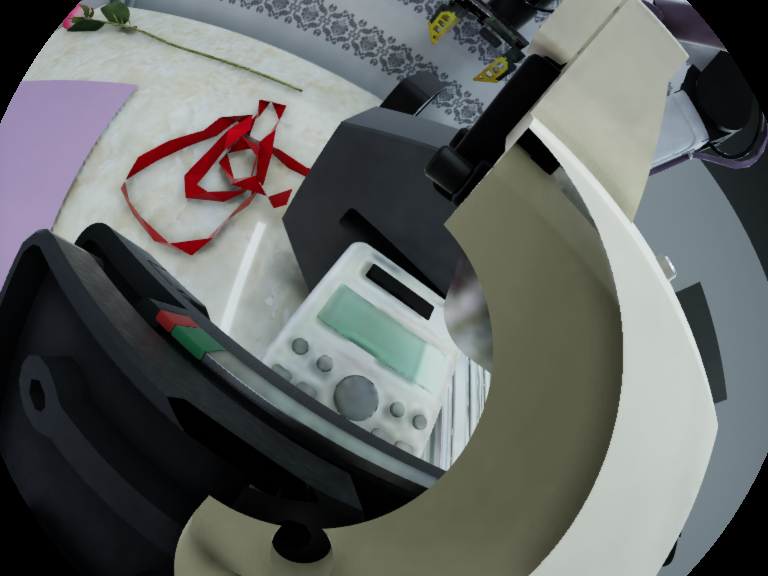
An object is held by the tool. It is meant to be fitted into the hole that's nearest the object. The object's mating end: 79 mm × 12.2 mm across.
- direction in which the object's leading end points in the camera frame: [0.42, -0.67, 0.61]

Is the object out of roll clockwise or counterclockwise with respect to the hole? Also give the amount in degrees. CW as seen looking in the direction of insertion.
counterclockwise, 11°

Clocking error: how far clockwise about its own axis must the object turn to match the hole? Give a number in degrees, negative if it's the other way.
11
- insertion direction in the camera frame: [0.40, -0.68, 0.62]

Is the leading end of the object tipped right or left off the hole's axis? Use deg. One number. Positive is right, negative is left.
1
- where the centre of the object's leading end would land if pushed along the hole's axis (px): (413, 281)
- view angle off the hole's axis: 47°
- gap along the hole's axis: 1.2 mm
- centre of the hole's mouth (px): (400, 267)

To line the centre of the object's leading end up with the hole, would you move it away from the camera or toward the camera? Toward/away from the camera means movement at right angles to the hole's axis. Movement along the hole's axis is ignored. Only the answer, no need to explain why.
toward

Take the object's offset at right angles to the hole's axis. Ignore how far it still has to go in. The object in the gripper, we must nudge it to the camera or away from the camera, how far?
To the camera, 5.6 mm.
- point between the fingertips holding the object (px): (312, 458)
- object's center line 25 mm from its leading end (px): (395, 316)
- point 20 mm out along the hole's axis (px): (386, 292)
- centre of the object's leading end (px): (412, 283)
